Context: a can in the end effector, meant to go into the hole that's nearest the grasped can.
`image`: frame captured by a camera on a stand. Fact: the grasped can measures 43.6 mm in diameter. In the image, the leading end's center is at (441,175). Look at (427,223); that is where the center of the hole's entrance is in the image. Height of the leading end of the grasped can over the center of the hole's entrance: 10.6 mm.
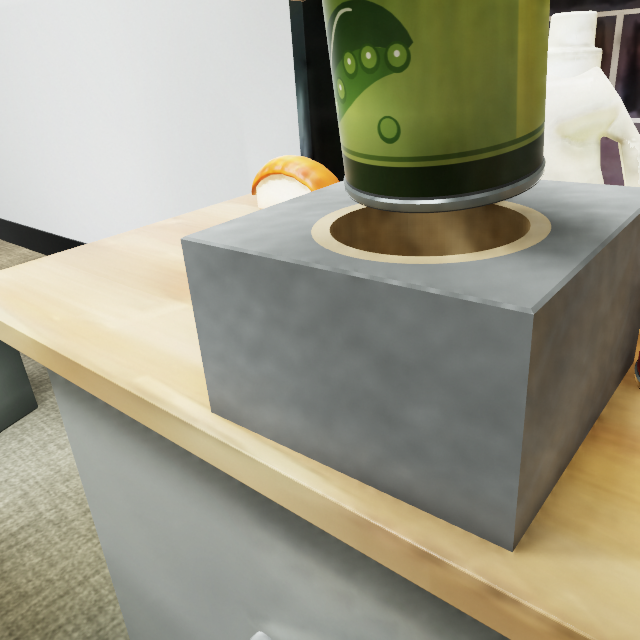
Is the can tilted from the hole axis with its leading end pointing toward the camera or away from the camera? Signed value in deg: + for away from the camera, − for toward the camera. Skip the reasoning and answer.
+6.5
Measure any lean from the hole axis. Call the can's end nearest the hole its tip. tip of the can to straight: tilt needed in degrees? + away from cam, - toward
-6.5°
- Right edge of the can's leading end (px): (543,166)
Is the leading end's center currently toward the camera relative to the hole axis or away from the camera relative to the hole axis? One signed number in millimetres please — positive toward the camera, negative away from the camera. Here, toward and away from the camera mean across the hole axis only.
-1.1
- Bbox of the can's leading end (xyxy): [345, 146, 544, 213]
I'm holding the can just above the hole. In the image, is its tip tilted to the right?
Yes
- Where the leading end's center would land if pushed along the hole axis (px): (440,222)
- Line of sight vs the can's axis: 71.4°
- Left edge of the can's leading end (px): (345,184)
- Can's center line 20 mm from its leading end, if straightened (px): (442,80)
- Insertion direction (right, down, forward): [0.07, 0.90, 0.42]
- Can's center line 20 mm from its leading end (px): (436,82)
